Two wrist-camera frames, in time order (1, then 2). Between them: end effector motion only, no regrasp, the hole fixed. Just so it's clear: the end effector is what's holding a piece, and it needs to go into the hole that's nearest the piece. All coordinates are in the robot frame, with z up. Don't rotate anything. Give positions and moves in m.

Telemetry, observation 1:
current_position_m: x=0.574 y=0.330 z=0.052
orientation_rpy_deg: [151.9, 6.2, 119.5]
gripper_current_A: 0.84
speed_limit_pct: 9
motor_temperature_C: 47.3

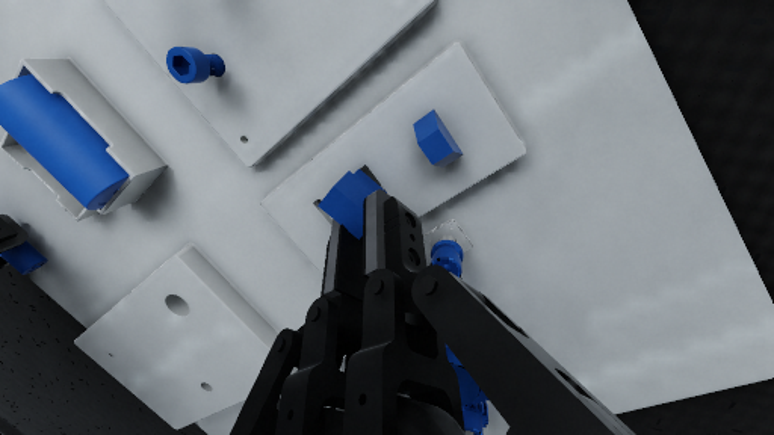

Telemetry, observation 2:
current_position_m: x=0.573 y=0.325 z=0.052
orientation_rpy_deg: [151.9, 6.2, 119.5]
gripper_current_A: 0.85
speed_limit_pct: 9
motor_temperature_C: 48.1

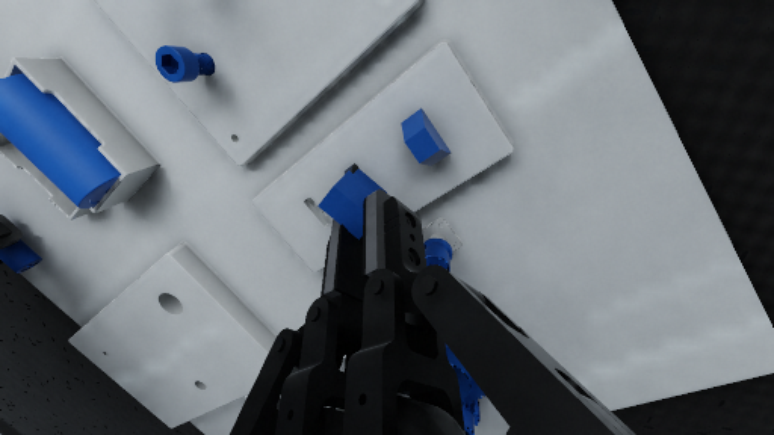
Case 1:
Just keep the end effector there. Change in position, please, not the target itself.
x=0.000 y=0.000 z=0.000
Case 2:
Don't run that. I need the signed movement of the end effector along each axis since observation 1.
x=-0.001 y=-0.005 z=0.000
